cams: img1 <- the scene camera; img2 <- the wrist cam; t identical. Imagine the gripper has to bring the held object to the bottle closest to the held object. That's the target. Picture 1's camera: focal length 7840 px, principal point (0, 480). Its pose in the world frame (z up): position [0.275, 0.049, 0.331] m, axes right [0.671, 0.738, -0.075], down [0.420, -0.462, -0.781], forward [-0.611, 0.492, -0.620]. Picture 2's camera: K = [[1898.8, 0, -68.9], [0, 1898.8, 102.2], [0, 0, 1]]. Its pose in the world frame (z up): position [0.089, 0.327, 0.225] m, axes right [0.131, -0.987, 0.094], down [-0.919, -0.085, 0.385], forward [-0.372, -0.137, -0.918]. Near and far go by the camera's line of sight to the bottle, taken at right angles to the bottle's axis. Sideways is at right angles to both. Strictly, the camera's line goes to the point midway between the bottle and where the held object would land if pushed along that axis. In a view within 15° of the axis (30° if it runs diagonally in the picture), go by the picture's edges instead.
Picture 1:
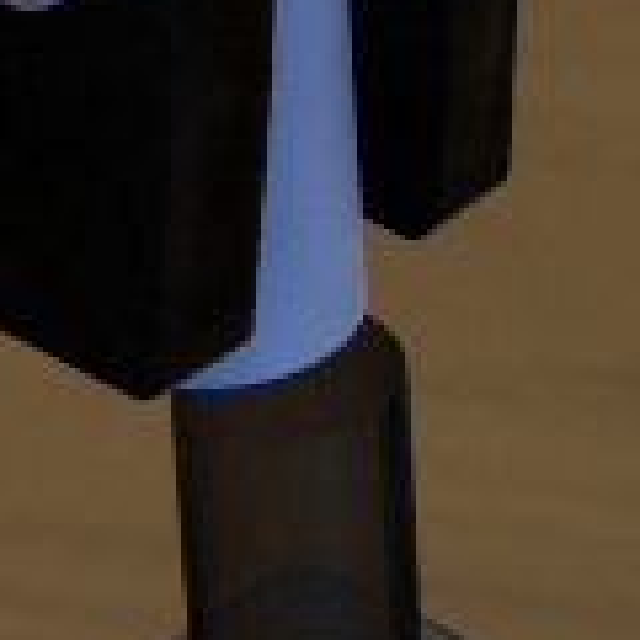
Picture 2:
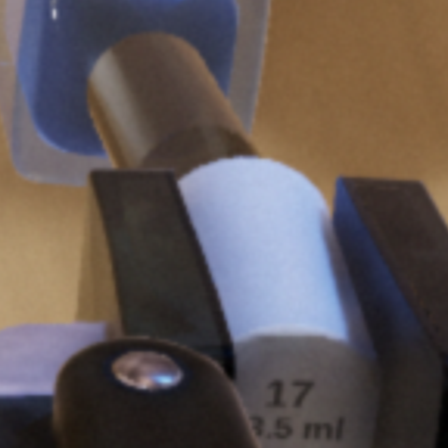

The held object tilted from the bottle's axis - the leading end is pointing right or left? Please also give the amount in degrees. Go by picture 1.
Left, 1 degree

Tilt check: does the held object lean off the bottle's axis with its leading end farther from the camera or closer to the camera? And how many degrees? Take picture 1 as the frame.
Closer, 7 degrees

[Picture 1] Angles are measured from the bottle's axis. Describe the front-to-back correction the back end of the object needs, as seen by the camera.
Leaning toward the camera

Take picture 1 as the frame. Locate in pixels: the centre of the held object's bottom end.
(209, 310)

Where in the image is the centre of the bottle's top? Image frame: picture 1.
(287, 369)

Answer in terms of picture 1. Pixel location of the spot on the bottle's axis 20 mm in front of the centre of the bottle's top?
(267, 74)

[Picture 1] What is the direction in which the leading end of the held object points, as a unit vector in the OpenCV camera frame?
[0.07, 0.85, 0.52]

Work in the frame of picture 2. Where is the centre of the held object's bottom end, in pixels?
(238, 237)

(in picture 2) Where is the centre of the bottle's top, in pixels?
(199, 189)

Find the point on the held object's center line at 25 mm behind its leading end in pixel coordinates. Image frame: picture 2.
(281, 396)

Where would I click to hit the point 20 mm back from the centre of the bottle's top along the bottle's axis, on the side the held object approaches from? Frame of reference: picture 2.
(252, 289)

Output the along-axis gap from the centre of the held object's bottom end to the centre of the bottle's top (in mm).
4.6 mm

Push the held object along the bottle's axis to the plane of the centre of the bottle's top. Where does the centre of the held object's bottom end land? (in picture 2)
(227, 215)

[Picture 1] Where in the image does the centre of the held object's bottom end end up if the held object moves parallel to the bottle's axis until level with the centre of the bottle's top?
(214, 376)

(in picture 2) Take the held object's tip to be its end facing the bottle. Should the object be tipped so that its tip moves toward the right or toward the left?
Its tip should move toward the left.

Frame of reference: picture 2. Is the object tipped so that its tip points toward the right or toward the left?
Its tip points toward the right.
